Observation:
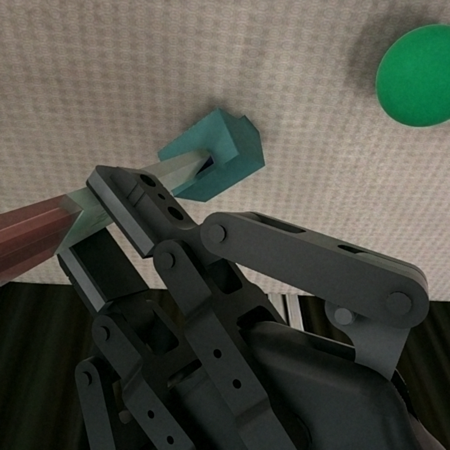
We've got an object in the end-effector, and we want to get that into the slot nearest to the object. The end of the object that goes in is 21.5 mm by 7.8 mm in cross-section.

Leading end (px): [198, 162]
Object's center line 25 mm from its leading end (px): [187, 167]
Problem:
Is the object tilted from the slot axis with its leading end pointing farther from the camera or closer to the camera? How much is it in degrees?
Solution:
22° farther
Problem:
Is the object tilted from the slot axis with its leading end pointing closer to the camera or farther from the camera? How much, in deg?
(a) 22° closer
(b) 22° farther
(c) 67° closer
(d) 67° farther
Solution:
b
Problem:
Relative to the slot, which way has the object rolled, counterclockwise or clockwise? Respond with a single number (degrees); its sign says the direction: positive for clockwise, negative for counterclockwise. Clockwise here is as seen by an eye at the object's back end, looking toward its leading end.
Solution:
-19
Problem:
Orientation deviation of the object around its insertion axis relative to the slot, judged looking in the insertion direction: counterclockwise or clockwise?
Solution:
counterclockwise
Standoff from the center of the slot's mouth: 2.7 mm
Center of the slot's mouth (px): [199, 166]
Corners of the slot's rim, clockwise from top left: [186, 168], [209, 152], [214, 163], [190, 179]
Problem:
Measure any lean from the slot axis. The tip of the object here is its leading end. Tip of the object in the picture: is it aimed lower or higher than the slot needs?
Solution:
higher
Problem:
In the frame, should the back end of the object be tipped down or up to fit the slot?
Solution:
up
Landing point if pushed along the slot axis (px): [200, 163]
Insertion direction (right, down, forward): [0.49, 0.04, 0.87]
